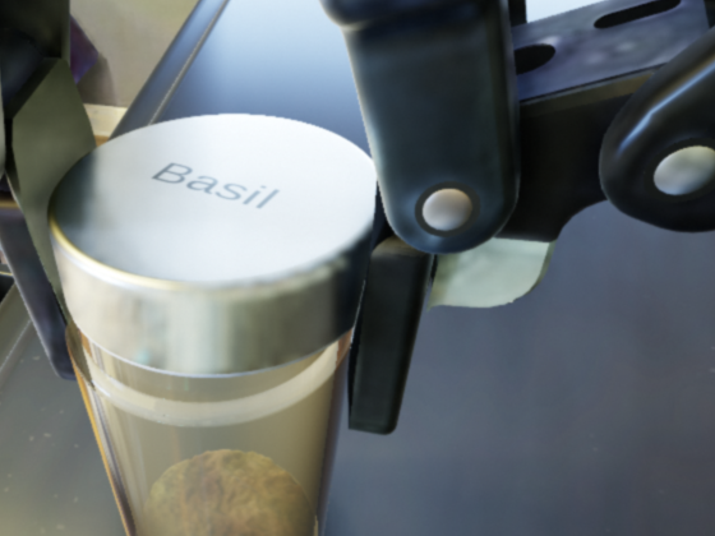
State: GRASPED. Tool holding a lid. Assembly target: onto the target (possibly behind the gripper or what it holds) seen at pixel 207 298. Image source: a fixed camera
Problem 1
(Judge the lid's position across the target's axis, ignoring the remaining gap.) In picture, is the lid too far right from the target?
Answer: Yes

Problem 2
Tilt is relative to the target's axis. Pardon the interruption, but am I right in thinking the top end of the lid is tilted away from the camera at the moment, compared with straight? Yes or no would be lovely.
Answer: Yes

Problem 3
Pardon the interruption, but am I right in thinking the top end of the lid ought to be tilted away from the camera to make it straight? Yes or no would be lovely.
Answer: No
